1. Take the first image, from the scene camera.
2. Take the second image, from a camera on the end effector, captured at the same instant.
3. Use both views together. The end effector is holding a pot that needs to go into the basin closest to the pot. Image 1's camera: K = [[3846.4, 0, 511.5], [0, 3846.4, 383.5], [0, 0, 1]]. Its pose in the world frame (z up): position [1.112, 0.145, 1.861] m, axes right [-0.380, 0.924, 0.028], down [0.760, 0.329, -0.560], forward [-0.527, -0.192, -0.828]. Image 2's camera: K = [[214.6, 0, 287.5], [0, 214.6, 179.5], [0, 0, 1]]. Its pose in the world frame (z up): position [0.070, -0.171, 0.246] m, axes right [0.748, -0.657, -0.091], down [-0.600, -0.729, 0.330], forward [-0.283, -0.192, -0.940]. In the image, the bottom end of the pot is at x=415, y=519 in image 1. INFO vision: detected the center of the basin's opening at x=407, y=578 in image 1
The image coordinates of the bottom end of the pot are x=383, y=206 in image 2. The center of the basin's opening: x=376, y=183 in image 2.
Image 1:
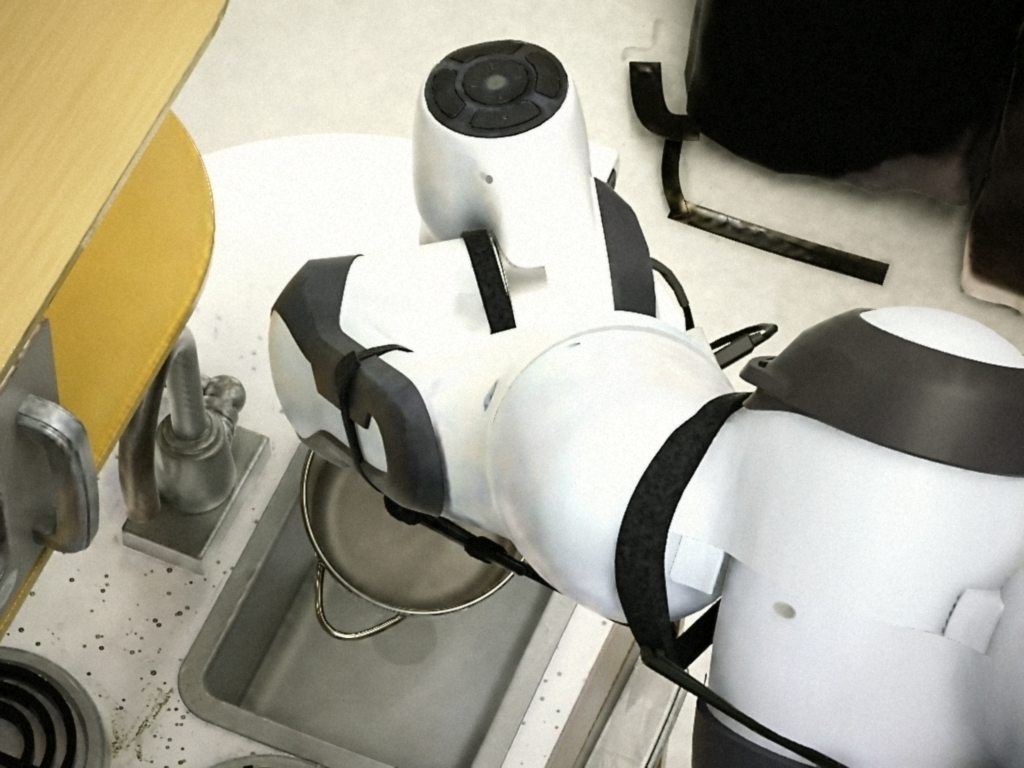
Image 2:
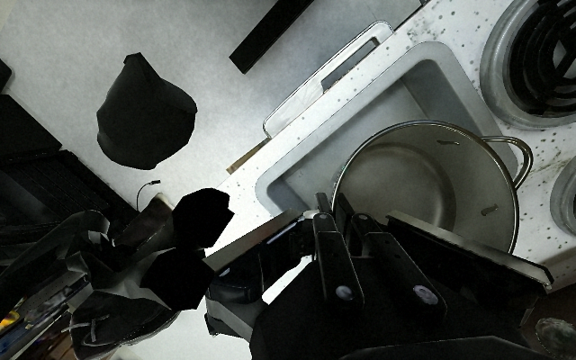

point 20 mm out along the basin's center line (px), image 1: x=407, y=560
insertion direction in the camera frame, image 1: [-0.03, 0.56, 0.83]
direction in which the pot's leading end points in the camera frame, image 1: [-0.07, 0.24, 0.97]
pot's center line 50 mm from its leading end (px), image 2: x=415, y=214
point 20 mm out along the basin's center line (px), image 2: x=382, y=189
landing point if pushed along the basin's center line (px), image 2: x=369, y=187
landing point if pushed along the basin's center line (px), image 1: x=415, y=566
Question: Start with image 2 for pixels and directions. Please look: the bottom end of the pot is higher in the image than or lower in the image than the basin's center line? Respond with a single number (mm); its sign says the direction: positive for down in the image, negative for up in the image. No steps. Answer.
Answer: 5
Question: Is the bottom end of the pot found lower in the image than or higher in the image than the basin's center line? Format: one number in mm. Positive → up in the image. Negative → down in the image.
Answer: -5
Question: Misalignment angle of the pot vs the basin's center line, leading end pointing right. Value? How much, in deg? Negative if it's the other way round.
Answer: -6
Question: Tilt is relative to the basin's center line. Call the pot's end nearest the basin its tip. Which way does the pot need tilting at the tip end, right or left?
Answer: Right
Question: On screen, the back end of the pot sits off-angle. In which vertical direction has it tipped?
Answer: Up
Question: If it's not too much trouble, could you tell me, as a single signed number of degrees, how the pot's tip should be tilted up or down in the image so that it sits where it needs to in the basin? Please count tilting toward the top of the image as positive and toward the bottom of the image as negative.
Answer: +19°
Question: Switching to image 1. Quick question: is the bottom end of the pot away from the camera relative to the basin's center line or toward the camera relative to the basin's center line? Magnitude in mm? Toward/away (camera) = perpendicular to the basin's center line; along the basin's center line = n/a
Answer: away, 8 mm
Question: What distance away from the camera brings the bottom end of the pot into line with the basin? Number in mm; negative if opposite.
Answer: -8
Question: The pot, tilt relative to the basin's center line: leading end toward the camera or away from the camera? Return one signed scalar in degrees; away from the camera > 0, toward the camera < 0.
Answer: 20
